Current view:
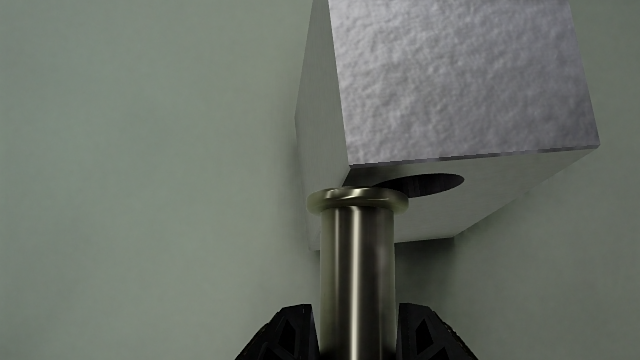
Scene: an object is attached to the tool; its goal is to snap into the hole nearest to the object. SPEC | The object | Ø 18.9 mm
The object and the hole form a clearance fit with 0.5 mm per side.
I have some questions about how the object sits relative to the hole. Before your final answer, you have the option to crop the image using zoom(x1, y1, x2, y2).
zoom(200, 20, 540, 360)
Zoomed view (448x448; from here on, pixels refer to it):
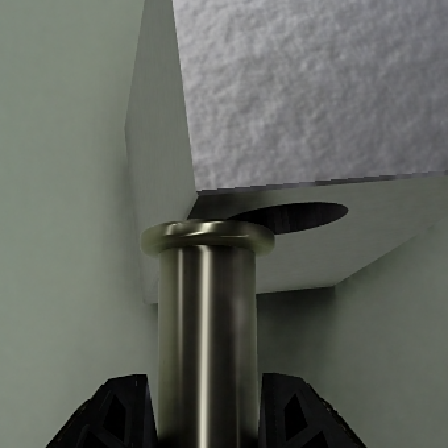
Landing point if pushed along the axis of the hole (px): (204,217)
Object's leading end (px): (206,233)
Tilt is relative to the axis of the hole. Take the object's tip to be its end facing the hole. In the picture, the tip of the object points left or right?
right
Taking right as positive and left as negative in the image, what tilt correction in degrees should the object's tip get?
-7°
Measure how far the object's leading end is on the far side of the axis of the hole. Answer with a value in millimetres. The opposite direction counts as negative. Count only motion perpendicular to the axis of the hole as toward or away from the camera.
-8
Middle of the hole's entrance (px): (281,220)
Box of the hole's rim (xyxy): [215, 202, 348, 236]
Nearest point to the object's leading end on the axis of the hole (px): (283,235)
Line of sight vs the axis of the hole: 77°
